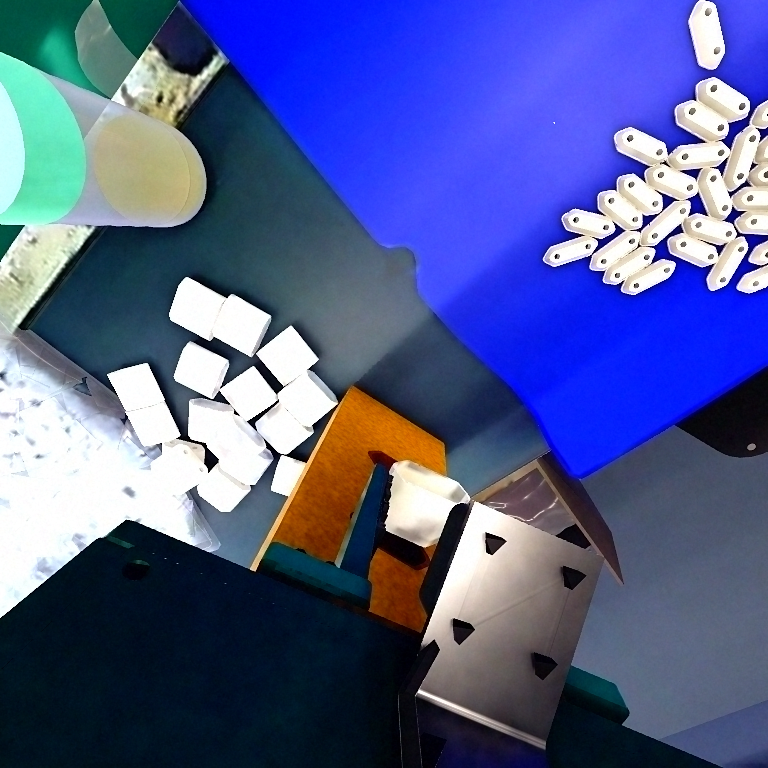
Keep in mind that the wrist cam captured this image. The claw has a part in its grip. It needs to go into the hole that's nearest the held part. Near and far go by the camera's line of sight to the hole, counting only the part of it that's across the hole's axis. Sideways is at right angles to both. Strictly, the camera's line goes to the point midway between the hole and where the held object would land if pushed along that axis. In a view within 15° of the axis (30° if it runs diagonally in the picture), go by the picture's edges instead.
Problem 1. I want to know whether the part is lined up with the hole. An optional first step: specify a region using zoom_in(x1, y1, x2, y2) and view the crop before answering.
zoom_in(310, 430, 490, 610)
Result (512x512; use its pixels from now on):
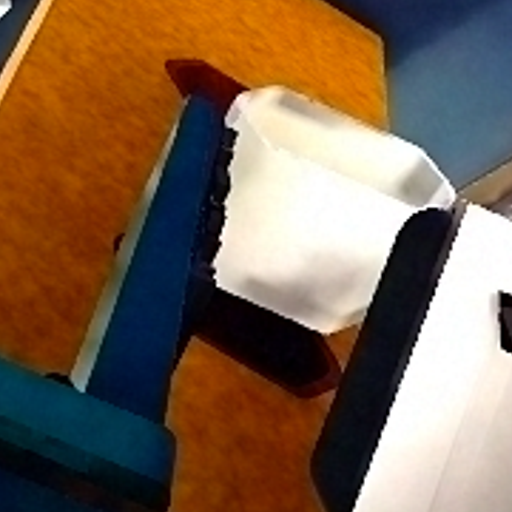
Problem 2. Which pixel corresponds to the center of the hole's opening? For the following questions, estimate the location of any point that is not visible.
(230, 310)
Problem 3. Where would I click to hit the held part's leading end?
(263, 272)
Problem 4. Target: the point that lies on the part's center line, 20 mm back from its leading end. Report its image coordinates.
(314, 195)
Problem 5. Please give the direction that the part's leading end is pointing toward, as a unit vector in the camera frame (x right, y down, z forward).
[-0.37, 0.77, 0.52]
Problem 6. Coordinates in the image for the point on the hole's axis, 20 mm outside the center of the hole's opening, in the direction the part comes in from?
(298, 228)
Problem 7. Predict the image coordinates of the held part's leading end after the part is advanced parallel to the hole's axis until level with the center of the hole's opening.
(230, 311)
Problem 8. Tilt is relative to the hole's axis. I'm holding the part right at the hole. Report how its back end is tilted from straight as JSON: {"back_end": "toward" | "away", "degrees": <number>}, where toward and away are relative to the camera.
{"back_end": "toward", "degrees": 13}
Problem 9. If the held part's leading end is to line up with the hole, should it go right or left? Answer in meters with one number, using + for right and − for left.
-0.0002
